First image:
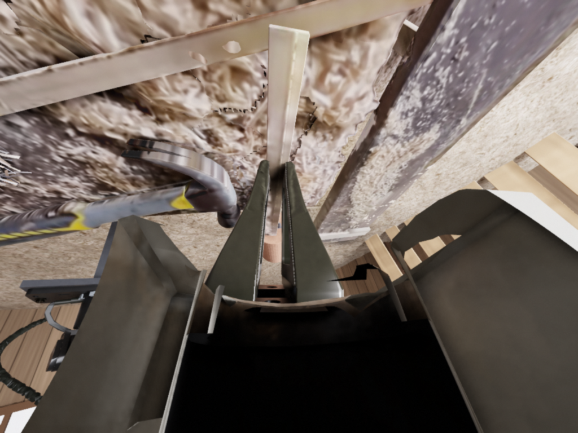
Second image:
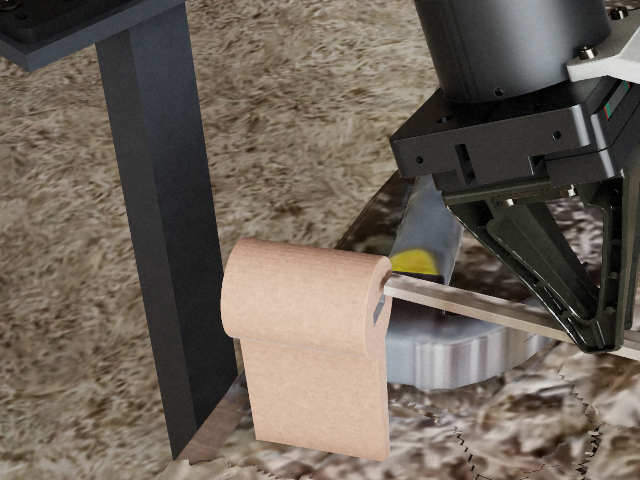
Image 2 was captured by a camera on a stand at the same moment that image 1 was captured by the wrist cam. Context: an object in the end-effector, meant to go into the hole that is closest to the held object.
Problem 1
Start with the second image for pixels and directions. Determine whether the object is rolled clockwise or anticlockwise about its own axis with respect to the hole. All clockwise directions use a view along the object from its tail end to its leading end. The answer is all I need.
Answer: clockwise

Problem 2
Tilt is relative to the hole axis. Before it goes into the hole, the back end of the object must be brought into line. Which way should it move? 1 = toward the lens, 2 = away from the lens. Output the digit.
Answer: 2

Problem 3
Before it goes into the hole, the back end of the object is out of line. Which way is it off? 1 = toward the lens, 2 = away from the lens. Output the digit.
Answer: 1

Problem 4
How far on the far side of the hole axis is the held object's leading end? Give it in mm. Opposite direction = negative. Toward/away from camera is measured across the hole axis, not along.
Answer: -3

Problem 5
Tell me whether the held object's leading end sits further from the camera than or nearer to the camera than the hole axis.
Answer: nearer

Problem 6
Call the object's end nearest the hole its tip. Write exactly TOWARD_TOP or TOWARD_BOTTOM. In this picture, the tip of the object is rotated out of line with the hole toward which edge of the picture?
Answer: TOWARD_TOP

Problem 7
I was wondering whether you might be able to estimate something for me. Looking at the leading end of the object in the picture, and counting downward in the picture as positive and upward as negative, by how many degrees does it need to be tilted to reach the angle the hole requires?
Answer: +6°
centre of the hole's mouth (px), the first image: (273, 226)
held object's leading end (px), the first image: (270, 234)
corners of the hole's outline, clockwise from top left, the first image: (266, 225), (279, 223), (280, 227), (267, 229)
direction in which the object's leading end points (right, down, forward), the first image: [-0.12, 0.58, 0.81]
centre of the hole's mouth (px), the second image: (379, 307)
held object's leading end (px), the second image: (387, 283)
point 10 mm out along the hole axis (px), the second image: (405, 311)
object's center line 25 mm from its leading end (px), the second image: (452, 299)
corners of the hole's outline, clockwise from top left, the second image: (383, 291), (384, 302), (374, 324), (374, 313)
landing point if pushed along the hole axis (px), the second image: (380, 282)
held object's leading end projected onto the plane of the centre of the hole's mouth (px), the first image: (271, 235)
